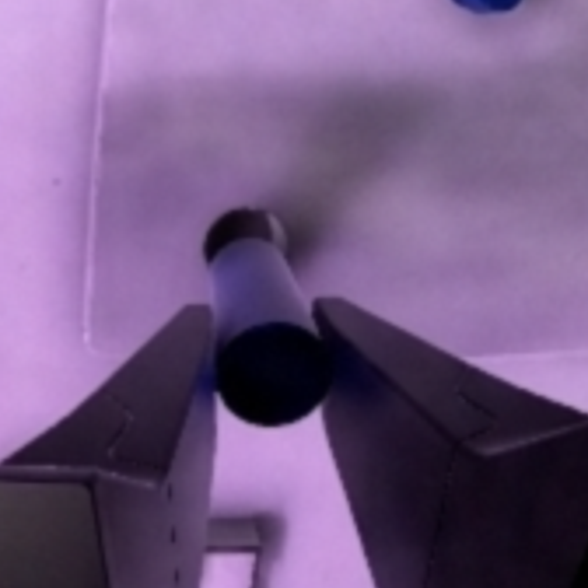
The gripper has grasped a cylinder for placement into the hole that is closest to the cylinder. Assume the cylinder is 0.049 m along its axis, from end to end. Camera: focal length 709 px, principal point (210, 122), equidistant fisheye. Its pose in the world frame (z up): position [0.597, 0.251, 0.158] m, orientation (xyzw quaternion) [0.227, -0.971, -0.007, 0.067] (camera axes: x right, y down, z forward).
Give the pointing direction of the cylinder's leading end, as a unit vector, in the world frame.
[-0.09, -0.07, -0.99]
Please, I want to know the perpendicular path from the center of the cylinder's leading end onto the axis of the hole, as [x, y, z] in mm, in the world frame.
[2.4, -4.4, 0.0]
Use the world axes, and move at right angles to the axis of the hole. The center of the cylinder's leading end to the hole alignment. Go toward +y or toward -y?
-y
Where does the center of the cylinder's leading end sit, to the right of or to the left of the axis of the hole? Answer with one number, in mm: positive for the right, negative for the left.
0
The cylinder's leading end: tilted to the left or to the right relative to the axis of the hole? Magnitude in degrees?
Right, 6 degrees
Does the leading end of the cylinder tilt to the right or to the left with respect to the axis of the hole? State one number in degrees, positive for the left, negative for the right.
-6
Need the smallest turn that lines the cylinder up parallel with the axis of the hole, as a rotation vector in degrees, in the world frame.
[4, -5, 0]
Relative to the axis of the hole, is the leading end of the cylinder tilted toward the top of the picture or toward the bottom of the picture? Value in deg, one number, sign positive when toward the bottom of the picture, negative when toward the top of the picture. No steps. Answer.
-1
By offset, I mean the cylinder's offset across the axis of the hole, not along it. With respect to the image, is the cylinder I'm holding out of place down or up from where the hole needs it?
down
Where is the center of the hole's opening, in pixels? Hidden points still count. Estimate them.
(245, 249)
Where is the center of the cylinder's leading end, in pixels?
(248, 275)
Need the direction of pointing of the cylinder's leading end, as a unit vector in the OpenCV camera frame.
[-0.01, -0.06, 1.00]
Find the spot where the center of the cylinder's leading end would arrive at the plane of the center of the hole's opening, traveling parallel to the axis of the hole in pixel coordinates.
(246, 272)
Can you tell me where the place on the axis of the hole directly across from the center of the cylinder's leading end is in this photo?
(247, 251)
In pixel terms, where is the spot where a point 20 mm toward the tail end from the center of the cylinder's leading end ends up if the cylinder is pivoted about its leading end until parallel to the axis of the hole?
(269, 305)
